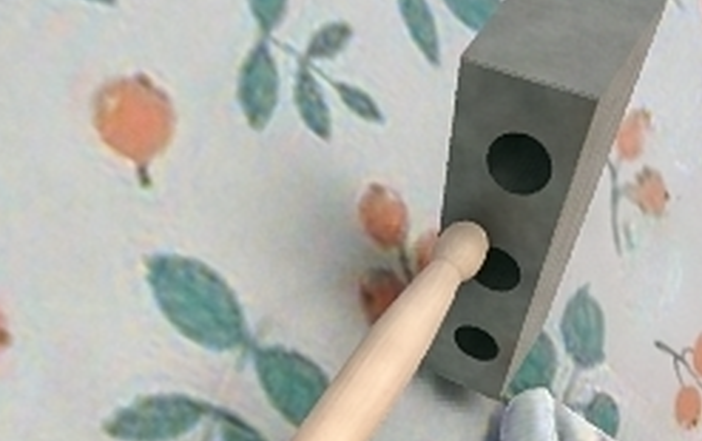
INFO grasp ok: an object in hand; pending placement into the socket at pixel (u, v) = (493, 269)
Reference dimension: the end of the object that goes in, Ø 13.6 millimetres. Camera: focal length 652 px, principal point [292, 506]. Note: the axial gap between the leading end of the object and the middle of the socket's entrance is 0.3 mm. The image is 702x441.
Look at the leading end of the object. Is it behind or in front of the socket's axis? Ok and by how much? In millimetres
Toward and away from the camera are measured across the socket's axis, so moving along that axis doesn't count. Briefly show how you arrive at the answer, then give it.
Leading end at [474, 229], socket at [493, 269]
Gap along the axis ≈ 0.3 mm
Pushed straight in, it lands at [475, 229]
Its miss has a component of 23.6 px toward the viewer
Scale that way ≈ 2.67 px/mm
Offset = 23.6 / 2.67 = 8.8 mm
=> 8.8 mm in front
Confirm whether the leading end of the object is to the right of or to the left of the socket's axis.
left
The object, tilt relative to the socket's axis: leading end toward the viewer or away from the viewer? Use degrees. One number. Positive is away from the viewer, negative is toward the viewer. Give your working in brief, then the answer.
Leading end at [474, 229]
50 mm back along its center line: [378, 371]
If it were straight, that would be at [379, 368]
The difference has a component of 3.4 px away from the viewer
At about 2.01 px/mm, that's 3.4 / 2.01 = 1.7 mm
Its back end leans asin(1.7 / 50) = 2° that way, so its leading end points toward the viewer
=> -2
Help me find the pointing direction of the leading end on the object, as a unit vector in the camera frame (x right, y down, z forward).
[0.55, -0.81, 0.23]
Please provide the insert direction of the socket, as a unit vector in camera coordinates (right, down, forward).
[0.54, -0.80, 0.26]
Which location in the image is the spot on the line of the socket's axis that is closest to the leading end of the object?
[493, 270]
